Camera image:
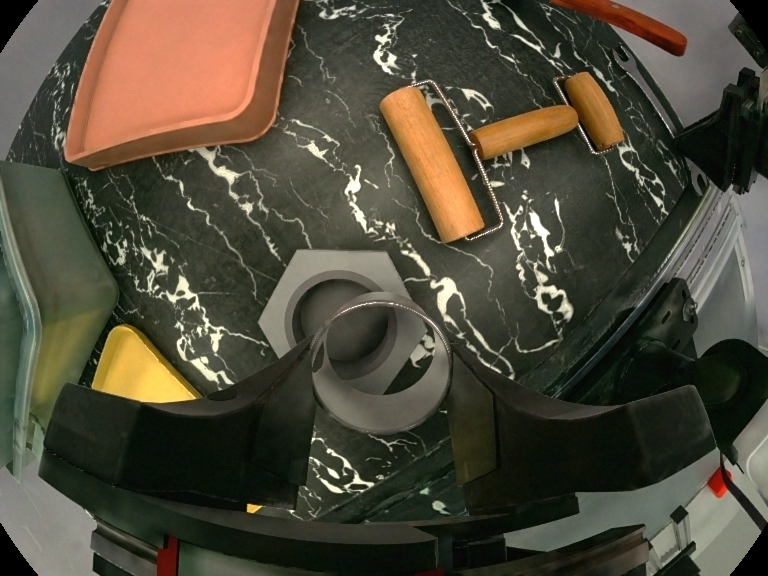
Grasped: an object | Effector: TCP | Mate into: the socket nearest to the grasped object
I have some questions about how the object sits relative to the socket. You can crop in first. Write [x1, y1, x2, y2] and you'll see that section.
[230, 210, 530, 510]
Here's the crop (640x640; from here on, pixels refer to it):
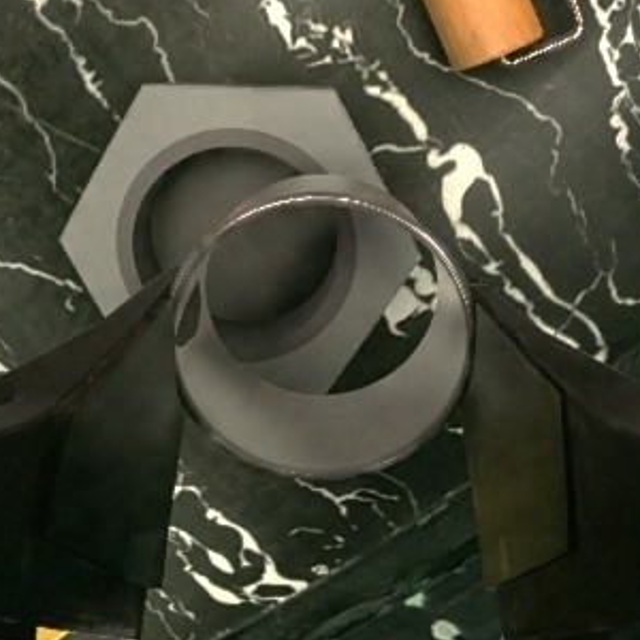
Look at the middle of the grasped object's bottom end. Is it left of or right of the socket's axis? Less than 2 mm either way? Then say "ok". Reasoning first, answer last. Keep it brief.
Leading end at [321, 291], socket at [233, 251]
Gap along the axis ≈ 28.0 mm
Pushed straight in, it lands at [322, 259]
Its miss has a component of 88.1 px right
Scale that way ≈ 3.57 px/mm
Offset = 88.1 / 3.57 = 24.7 mm
Answer: right
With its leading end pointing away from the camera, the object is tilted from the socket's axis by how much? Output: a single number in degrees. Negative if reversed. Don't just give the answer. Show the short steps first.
If it were straight, the object would be seen about 19° from end-on
It's seen about 19° from end-on
Its rear end leans 19 - 19 = 0°
Answer: 0
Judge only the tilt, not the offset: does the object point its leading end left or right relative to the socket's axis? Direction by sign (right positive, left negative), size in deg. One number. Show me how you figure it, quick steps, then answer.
Leading end at [321, 291]
30 mm back along its center line: [320, 340]
If it were straight, that would be at [319, 341]
The difference has a component of 0.7 px right
At about 5.08 px/mm, that's 0.7 / 5.08 = 0.1 mm
Its rear end leans asin(0.1 / 30) = 0° that way
Answer: 0
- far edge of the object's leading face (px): [291, 392]
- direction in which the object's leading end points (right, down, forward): [-0.01, -0.14, 0.99]
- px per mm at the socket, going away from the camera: 3.4
